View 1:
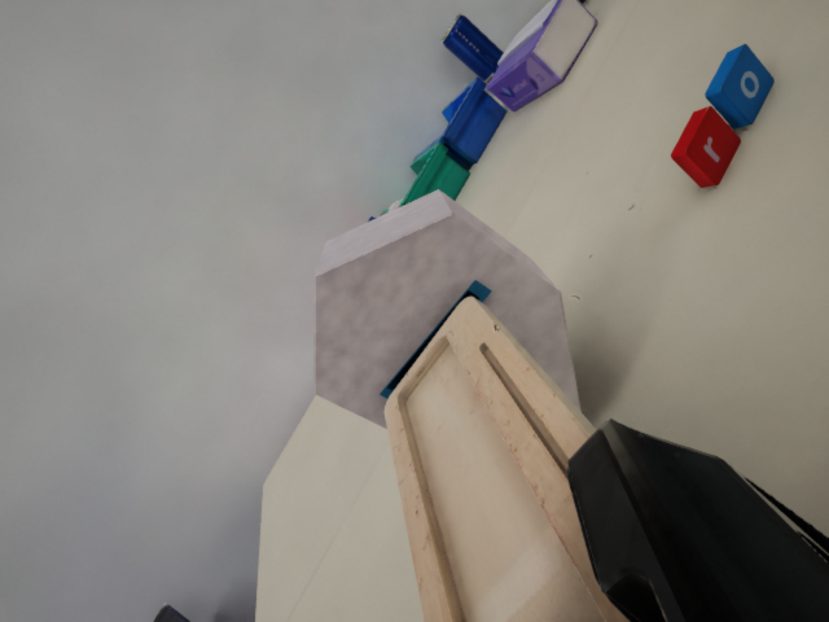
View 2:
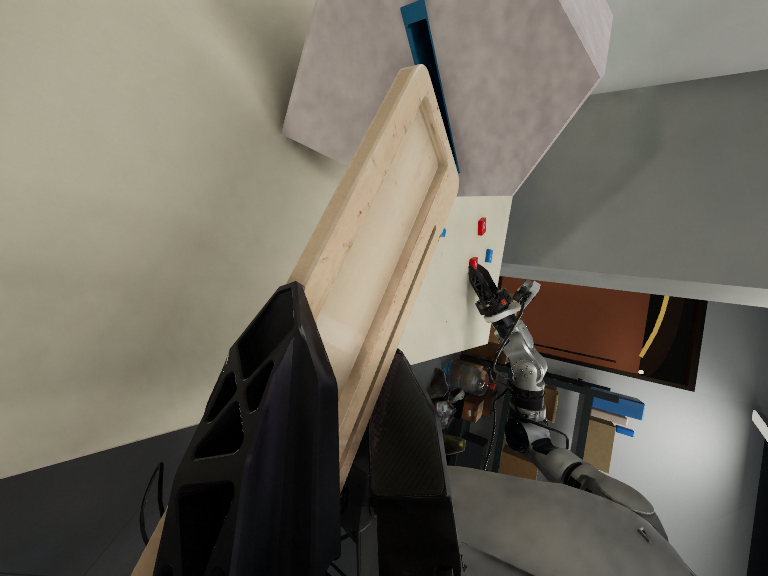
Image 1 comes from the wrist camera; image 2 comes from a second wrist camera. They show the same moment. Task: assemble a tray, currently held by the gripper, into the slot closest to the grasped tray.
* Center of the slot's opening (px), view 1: (432, 345)
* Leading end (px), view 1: (430, 354)
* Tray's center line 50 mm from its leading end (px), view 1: (464, 431)
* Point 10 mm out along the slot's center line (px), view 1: (434, 357)
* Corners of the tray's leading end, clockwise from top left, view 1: (463, 296), (478, 305), (399, 407), (385, 400)
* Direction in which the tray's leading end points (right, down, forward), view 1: [-0.18, -0.40, 0.90]
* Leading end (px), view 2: (438, 132)
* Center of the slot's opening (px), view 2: (435, 106)
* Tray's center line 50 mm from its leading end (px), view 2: (395, 228)
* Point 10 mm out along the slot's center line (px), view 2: (428, 119)
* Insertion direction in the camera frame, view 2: [0.38, -0.84, 0.40]
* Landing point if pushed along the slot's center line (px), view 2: (448, 111)
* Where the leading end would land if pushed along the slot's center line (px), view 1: (427, 335)
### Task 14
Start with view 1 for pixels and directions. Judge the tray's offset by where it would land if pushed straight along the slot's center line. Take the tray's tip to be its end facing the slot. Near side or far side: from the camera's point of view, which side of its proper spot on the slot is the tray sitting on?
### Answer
Near side
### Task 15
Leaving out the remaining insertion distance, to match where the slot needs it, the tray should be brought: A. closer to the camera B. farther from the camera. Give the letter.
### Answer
B
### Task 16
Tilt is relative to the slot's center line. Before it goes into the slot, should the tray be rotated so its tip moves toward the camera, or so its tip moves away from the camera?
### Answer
It should be rotated so its tip moves toward the camera.
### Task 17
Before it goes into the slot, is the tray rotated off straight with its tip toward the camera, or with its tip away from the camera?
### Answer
It's rotated with its tip away from the camera.
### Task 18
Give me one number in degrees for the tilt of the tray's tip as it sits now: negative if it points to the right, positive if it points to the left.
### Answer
+7°
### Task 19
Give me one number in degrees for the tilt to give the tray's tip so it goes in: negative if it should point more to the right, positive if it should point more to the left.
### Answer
-7°
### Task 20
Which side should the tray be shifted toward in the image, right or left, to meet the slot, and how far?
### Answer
Right, 2 mm
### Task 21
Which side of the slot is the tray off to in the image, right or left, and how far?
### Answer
Left, 2 mm
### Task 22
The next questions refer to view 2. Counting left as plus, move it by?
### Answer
6 mm
